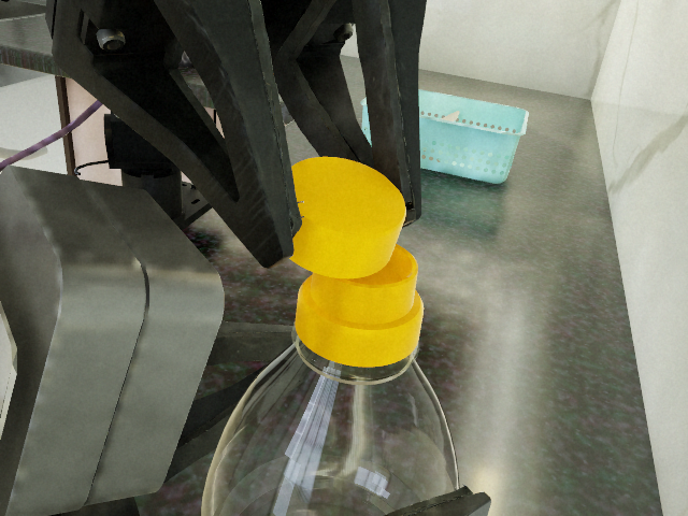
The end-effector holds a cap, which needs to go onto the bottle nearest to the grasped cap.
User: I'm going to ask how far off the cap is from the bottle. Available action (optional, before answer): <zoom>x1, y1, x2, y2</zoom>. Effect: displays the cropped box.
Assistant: <zoom>170, 110, 480, 420</zoom>
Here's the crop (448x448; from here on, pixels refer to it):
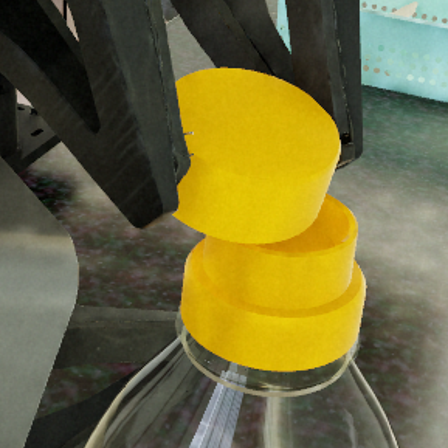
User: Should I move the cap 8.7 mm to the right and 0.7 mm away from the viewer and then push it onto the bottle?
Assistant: No. Swing the cap's top 8 deg to the left and 12 deg away from the viewer, pivoting on its leading end. Then make that move, and slide it straight on.
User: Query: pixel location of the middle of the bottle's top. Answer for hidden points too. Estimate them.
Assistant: (284, 214)
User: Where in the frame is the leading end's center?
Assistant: (234, 181)
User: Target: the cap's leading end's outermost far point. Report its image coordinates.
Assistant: (245, 129)
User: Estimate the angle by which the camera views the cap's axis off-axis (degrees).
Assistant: 51
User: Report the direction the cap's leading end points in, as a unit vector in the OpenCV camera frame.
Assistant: [-0.24, 0.72, 0.65]
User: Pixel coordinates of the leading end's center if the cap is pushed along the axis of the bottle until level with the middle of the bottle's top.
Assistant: (231, 209)
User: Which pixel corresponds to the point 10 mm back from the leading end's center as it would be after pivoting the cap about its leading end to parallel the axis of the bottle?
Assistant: (240, 124)
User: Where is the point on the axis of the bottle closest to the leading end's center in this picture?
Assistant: (288, 185)
